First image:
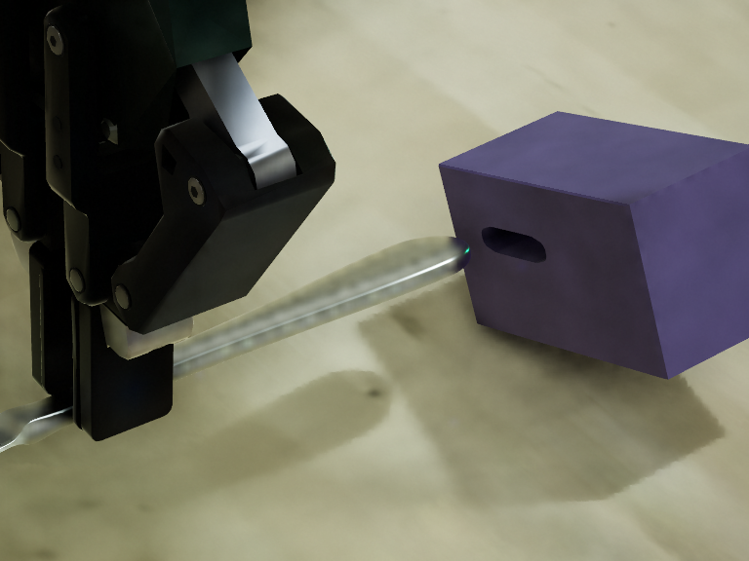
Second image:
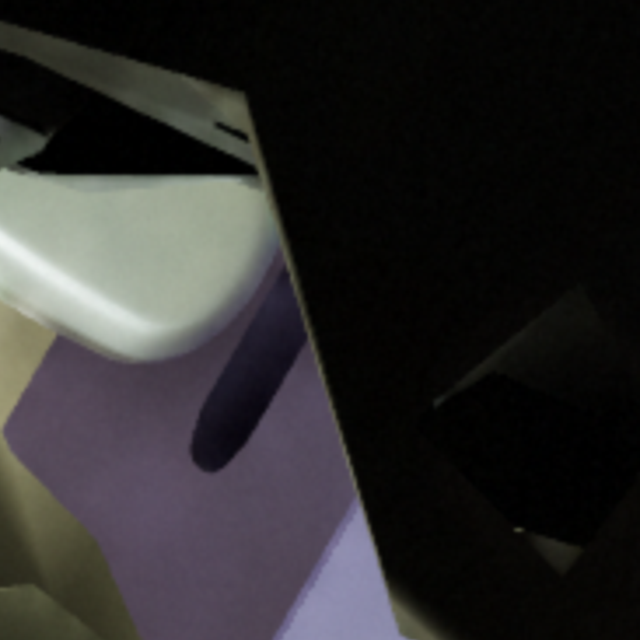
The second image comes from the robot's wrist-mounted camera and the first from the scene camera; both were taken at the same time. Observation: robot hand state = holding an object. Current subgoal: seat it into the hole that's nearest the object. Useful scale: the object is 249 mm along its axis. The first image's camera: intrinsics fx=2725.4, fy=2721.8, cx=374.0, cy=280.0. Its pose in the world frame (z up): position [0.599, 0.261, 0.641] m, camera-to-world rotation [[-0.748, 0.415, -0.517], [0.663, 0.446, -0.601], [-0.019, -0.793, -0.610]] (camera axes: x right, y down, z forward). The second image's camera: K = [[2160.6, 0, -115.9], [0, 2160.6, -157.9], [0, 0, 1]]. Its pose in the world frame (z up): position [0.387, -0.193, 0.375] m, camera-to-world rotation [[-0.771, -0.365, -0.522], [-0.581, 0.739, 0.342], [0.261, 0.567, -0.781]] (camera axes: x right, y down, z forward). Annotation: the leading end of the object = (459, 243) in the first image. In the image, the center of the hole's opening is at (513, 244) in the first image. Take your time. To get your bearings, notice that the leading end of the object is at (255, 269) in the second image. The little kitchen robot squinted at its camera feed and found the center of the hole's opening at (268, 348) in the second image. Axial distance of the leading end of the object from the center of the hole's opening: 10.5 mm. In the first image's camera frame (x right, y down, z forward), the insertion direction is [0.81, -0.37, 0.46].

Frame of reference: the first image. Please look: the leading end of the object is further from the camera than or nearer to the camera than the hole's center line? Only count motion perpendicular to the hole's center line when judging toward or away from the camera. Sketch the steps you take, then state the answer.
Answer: The first image: leading end at (459, 243), hole at (513, 244)
The second image: leading end at (255, 269), hole at (268, 348)
Let g be the gap along the axis, d the offset away from the first image's camera, and s the offset downward in the first image
s ≈ -5.5 mm
In the first image it looks 11.4 mm out along the axis: 0.86 g + 0.51 d = 11.4
In the second image it looks -5.9 mm across the axis (down is positive): -0.97 d + 0.24 s = -5.9
Solving: g = 10.5 mm, d = 4.7 mm
=> Further

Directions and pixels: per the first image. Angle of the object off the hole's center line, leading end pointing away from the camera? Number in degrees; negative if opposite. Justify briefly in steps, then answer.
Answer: If it were straight, the object would be seen about 61° from end-on
It's seen about 59° from end-on
Its tail end leans 61 - 59 = 2° nearer to the camera, so its leading end points further from the camera
=> +2

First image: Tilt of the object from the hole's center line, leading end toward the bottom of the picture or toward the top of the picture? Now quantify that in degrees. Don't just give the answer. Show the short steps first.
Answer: Leading end at (459, 243)
50 mm back along its center line: (285, 316)
If it were straight, that would be at (286, 324)
The difference has a component of 7.0 px toward the top of the picture
At about 4.37 px/mm, that's 7.0 / 4.37 = 1.6 mm
Its tail end leans asin(1.6 / 50) = 2° that way, so its leading end points toward the bottom of the picture
=> 2 deg down

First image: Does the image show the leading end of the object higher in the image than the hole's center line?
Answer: Yes
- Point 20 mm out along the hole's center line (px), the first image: (446, 275)
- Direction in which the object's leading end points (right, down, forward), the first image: [0.81, -0.34, 0.48]
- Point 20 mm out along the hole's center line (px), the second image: (129, 280)
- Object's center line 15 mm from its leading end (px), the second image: (151, 217)
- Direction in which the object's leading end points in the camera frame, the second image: [0.70, 0.41, 0.58]
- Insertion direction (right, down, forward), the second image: [0.71, 0.43, 0.55]
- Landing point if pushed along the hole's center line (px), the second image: (326, 305)
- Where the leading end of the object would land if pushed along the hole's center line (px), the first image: (494, 227)

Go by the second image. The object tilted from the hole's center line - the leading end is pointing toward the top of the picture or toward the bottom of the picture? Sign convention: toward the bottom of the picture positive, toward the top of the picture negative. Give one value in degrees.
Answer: -1
